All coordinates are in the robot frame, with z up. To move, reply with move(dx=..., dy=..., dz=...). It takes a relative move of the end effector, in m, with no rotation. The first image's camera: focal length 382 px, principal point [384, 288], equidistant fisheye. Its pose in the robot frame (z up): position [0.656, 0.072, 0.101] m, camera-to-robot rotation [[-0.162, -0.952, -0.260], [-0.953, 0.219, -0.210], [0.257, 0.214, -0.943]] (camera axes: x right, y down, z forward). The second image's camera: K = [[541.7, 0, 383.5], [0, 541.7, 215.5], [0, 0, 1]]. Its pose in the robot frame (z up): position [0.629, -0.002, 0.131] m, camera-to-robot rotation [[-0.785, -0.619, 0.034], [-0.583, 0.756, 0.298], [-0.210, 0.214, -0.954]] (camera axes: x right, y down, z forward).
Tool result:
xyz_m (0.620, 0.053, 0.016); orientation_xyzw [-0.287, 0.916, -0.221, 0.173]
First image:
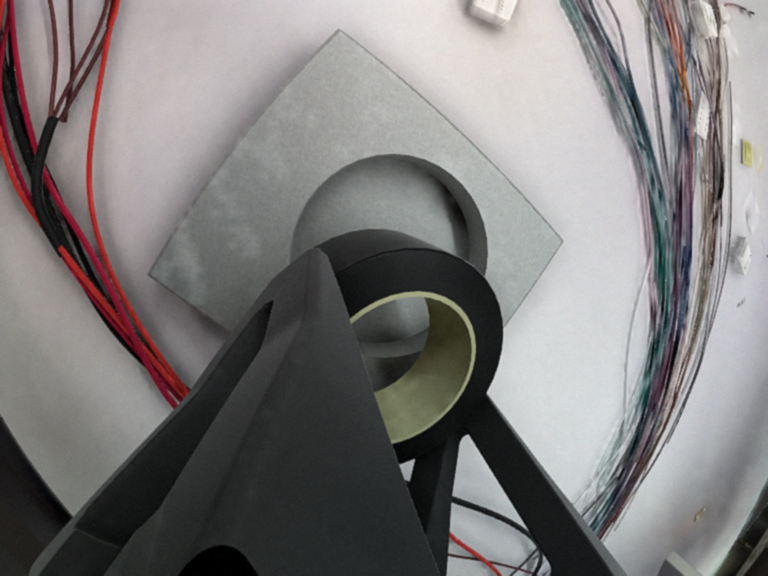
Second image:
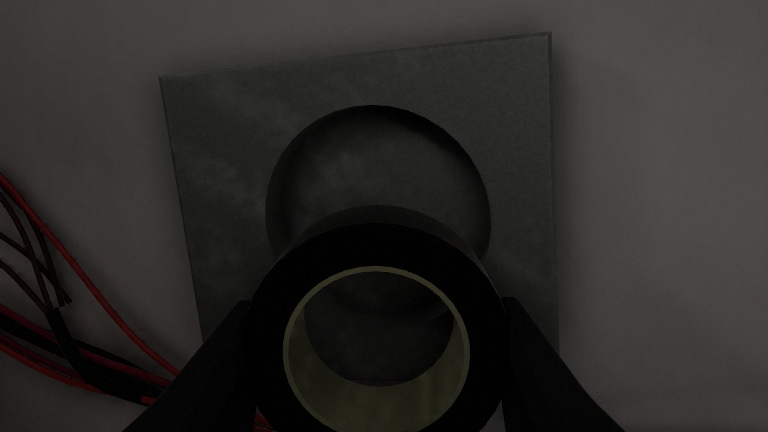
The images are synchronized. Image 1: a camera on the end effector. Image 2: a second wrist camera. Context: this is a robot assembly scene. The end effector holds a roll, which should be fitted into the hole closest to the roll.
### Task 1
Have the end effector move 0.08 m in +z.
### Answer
move(dx=0.000, dy=0.000, dz=0.080)
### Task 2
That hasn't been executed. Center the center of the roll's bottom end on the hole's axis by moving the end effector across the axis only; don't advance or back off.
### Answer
move(dx=0.016, dy=-0.014, dz=0.000)
